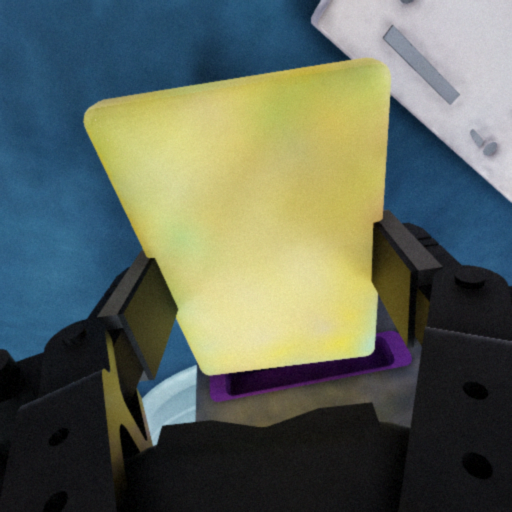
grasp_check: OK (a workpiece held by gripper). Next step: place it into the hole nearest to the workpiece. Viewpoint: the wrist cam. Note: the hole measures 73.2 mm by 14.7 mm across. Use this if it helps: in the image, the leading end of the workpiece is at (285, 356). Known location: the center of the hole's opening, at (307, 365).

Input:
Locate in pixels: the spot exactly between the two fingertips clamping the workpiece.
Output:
(266, 257)
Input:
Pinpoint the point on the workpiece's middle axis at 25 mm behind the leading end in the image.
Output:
(277, 316)
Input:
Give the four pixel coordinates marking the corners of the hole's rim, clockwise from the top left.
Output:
(224, 365), (383, 334), (397, 364), (226, 397)
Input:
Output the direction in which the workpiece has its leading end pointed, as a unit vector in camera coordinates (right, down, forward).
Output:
[0.17, 0.79, 0.59]
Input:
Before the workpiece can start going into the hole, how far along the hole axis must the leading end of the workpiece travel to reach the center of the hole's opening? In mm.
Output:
10.1 mm
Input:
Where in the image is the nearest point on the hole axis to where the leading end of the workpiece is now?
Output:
(305, 352)
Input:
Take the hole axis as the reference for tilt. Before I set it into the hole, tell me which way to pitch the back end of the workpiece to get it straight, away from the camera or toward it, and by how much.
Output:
Toward the camera by 5°
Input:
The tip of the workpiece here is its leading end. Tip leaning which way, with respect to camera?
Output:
Toward the camera.
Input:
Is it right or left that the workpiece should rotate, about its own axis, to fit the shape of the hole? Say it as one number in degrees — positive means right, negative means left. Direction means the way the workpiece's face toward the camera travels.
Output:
5
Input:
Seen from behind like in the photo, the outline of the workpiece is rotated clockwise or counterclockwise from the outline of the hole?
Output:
clockwise
